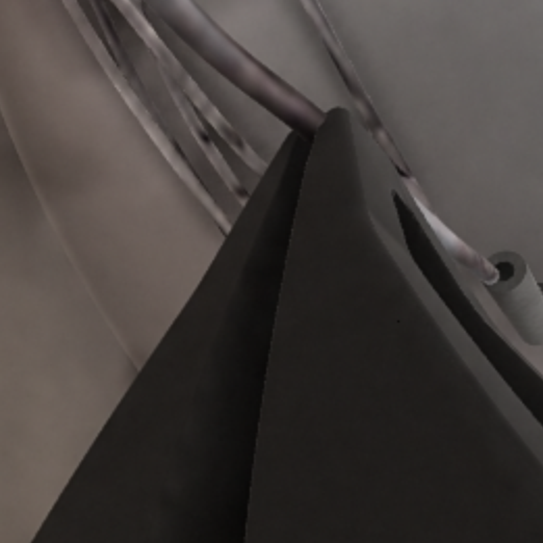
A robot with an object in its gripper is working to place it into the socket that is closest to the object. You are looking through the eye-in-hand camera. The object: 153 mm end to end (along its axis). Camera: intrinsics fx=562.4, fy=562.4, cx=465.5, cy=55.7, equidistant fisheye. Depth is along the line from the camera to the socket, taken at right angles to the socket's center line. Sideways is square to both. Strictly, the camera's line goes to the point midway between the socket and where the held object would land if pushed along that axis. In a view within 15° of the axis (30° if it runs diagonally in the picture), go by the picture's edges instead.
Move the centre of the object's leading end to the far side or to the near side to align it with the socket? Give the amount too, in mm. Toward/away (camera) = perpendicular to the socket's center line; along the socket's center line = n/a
far side, 2 mm
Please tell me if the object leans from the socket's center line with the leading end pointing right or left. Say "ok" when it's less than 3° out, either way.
right
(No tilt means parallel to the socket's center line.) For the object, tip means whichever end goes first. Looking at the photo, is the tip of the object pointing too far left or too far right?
It's pointing too far right.
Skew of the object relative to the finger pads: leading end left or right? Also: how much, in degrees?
right, 0.6°
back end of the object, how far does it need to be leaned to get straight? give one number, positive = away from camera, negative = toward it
+9.5°
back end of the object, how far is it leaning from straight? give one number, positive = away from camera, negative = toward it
-9.5°
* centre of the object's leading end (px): (490, 275)
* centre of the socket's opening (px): (503, 271)
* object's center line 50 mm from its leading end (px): (405, 212)
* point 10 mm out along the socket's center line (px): (493, 254)
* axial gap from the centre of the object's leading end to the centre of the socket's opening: 4 mm
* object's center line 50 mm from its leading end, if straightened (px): (419, 163)
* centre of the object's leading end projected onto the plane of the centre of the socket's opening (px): (494, 282)
